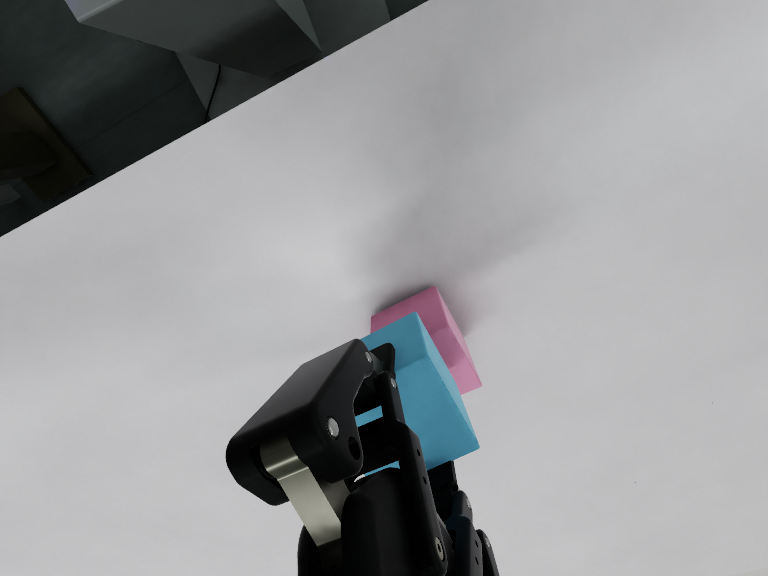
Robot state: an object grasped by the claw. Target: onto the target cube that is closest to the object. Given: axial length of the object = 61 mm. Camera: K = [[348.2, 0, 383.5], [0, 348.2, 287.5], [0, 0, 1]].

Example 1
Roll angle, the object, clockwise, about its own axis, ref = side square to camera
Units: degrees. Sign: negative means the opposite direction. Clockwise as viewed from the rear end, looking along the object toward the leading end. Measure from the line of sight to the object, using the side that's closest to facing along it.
-24

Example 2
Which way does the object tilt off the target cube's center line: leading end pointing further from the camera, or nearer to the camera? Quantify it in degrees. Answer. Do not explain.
11° further

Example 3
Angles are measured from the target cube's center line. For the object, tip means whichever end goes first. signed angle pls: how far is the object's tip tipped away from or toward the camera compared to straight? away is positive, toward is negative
+11°

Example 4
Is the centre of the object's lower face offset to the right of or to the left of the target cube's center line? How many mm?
20.5 mm left

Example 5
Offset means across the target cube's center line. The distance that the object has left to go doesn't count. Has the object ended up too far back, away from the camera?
No

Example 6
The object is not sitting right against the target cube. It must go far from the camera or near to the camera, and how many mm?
Far from the camera, by 18.2 mm.
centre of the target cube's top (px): (427, 375)
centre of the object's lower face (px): (396, 368)
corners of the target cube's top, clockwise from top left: (368, 362), (449, 325), (483, 387), (408, 417)
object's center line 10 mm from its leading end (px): (396, 376)
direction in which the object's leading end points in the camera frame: [-0.01, -0.28, 0.96]
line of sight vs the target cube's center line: 42°
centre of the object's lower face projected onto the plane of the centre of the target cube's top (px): (395, 358)
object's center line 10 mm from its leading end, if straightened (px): (396, 378)
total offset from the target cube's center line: 27.4 mm
